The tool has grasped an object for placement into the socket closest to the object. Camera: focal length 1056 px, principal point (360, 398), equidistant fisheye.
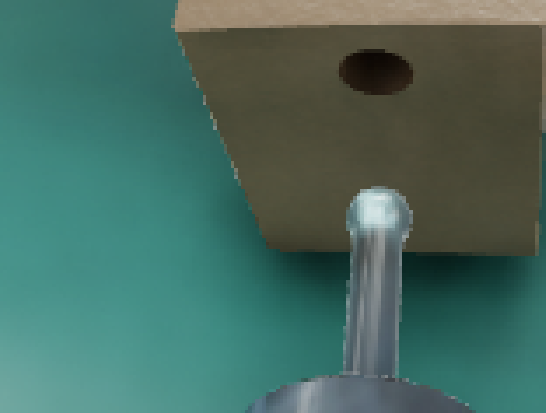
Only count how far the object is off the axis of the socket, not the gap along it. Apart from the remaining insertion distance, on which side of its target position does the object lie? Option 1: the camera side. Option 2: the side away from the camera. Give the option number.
2
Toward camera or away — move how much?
4.3 mm toward the camera.
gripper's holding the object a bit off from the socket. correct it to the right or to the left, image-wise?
to the left
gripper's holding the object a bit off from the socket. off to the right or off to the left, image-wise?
to the right
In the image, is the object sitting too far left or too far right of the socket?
Right
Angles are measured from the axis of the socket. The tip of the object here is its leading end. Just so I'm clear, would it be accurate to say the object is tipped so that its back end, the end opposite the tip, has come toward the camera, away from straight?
Yes
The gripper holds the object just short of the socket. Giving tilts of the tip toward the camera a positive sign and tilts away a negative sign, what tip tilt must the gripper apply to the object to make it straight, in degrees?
+9.2°
